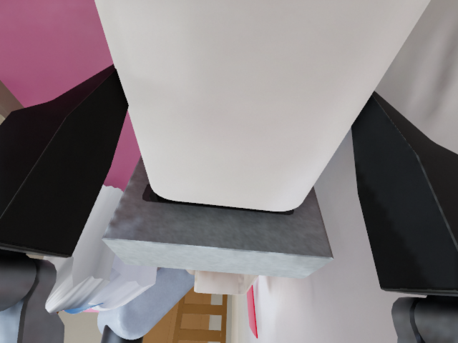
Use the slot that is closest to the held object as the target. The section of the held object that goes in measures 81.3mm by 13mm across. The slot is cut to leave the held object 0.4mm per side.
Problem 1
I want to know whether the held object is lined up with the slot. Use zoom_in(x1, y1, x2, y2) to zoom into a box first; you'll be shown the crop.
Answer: zoom_in(80, 10, 360, 290)
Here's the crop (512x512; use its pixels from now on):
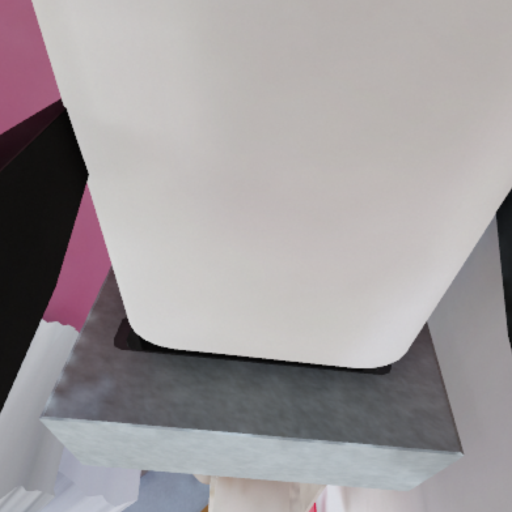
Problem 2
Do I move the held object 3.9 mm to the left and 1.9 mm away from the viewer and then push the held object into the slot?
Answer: Yes. It's already straight, so go ahead.
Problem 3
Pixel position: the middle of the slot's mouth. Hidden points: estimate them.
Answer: (256, 342)
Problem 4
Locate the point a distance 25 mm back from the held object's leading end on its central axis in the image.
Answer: (275, 297)
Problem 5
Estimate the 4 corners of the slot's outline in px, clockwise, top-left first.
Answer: (136, 313), (376, 337), (382, 373), (123, 348)
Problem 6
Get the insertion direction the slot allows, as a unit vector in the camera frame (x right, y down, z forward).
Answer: [-0.10, 0.64, 0.76]
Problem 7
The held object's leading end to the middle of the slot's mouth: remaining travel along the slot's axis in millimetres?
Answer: 1.7 mm
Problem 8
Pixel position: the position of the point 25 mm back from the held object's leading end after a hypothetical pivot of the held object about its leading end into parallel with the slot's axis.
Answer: (276, 296)
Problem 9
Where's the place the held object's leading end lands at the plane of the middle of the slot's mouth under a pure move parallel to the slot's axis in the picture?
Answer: (267, 349)
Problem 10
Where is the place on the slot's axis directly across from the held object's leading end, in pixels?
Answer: (256, 339)
